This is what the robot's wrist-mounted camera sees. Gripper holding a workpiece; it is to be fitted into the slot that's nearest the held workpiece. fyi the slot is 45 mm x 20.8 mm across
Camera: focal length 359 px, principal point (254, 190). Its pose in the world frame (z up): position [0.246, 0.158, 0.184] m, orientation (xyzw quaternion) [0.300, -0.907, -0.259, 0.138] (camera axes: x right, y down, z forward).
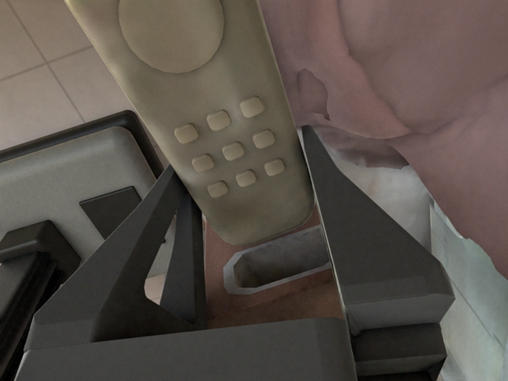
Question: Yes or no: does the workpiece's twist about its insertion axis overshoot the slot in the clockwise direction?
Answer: No
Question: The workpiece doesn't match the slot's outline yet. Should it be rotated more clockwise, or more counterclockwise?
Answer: It should be rotated more clockwise.
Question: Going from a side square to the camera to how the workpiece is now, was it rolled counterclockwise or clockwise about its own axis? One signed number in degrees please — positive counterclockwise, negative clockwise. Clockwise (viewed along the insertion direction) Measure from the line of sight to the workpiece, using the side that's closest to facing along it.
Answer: -6
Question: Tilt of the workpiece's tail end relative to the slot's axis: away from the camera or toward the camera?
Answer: toward
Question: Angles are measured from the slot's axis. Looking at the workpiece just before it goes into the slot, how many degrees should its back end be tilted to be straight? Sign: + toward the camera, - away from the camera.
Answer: -5°
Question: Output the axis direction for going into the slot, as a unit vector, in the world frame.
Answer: [-0.85, 0.52, 0.00]
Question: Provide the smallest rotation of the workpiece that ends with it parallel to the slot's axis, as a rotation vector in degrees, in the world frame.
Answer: [2, 4, 0]
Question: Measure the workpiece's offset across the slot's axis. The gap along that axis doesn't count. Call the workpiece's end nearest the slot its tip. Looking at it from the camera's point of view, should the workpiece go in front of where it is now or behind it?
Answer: front
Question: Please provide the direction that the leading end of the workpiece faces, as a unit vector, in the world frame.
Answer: [-0.85, 0.52, -0.08]
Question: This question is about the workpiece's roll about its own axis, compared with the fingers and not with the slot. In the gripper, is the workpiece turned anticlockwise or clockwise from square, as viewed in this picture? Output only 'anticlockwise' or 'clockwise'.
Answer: anticlockwise
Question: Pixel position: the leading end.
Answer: (272, 228)
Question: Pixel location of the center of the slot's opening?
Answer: (284, 258)
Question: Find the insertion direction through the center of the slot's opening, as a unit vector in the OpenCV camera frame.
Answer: [0.34, 0.76, 0.55]
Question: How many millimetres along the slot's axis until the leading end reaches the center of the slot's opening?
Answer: 7.9 mm
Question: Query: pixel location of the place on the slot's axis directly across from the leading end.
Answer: (278, 245)
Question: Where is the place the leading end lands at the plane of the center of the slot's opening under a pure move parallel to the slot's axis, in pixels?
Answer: (278, 240)
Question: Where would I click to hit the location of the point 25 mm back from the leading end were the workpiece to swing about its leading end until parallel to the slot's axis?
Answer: (252, 182)
